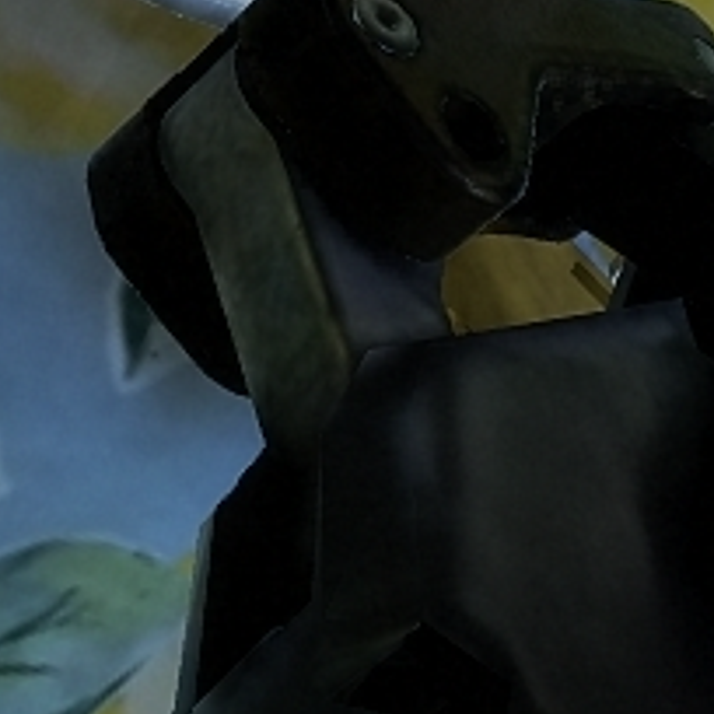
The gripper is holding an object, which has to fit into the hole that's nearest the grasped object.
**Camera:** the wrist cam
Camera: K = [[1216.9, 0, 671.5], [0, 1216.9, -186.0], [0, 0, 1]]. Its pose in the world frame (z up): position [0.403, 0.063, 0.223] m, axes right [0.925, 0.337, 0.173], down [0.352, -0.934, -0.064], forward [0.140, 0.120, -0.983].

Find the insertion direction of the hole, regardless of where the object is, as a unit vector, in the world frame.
[-0.40, -0.82, -0.41]
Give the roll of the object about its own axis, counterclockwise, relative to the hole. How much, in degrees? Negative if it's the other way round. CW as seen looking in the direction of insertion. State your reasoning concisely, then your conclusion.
Across its leading end, its midline runs from (604, 274) to (622, 284)
Matched to the hole, that would run from (604, 270) to (622, 288)
So it's rolled about 25° counterclockwise
Answer: 25
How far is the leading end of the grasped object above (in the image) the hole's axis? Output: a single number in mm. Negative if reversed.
0.2
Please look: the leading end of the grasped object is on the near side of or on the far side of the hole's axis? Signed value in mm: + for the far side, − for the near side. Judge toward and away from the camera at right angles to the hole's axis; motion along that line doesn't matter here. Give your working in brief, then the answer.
Leading end at (613, 279), hole at (599, 292)
Gap along the axis ≈ 2.2 mm
Pushed straight in, it lands at (603, 287)
Its miss has a component of 6.2 px to the far side
Scale that way ≈ 3.39 px/mm
Offset = 6.2 / 3.39 = 1.8 mm
Answer: 1.8
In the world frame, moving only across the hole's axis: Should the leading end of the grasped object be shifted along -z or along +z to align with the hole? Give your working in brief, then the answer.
Move toward the bottom of the picture ≈ 0.2 mm, along [0.78, -0.54, 0.31]
Move to the far side ≈ -1.8 mm, along [0.48, 0.20, -0.86]
z: 0.2 × 0.31 + -1.8 × -0.86 = 1.6 mm
Answer: +z
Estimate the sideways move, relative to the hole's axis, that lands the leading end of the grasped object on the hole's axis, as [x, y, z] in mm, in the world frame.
[-0.7, -0.5, 1.6]
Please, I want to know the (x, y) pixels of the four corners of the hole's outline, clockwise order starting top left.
(576, 258), (626, 310), (622, 325), (570, 273)
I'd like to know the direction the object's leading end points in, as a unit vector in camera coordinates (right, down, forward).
[-0.72, 0.64, 0.25]
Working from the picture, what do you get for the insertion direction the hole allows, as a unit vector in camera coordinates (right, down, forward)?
[-0.72, 0.65, 0.25]
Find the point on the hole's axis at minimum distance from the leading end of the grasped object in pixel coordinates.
(609, 284)
